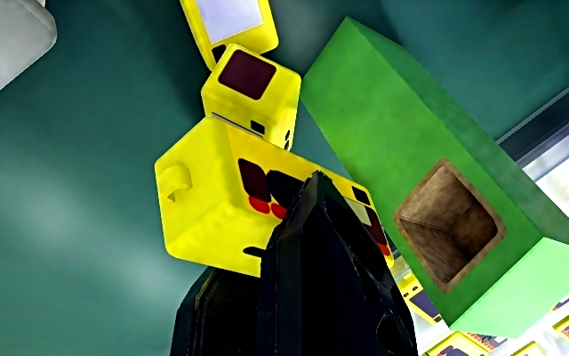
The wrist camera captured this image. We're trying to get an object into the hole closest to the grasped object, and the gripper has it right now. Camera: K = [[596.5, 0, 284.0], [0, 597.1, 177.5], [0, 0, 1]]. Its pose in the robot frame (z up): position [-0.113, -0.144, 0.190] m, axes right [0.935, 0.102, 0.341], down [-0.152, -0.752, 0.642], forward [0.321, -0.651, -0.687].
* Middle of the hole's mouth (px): (444, 222)
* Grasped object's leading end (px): (355, 242)
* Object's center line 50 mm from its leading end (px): (223, 195)
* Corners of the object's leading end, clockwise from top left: (317, 221), (368, 186), (398, 265), (341, 298)
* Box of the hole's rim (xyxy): [396, 161, 502, 287]
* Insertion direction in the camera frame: [0.77, 0.23, 0.60]
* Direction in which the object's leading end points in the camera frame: [0.67, 0.28, 0.68]
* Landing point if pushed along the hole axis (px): (404, 253)
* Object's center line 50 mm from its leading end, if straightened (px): (204, 205)

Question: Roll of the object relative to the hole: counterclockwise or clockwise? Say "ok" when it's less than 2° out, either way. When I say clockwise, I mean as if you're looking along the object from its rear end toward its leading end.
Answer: Clockwise

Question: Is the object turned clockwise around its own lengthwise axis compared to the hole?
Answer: Yes

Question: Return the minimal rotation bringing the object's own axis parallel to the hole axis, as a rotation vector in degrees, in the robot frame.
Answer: [-2, -3, 7]

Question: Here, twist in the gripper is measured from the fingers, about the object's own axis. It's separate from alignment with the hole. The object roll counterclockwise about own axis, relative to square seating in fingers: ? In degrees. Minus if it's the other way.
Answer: 3

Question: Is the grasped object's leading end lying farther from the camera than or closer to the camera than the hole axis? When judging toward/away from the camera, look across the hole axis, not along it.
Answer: Farther

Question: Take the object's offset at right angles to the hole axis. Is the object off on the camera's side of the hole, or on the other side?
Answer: the other side

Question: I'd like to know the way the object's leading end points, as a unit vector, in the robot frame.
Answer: [0.81, -0.59, -0.06]

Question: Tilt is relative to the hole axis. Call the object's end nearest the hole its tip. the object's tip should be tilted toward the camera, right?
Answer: yes

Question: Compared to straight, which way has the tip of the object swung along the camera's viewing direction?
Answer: Away from the camera

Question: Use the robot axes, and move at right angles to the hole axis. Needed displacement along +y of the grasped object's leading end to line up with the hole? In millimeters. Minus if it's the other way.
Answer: 14.2

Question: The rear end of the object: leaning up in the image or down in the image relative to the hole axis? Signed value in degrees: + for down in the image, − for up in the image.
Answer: -4

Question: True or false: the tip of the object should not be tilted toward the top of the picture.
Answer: False
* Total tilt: 8°
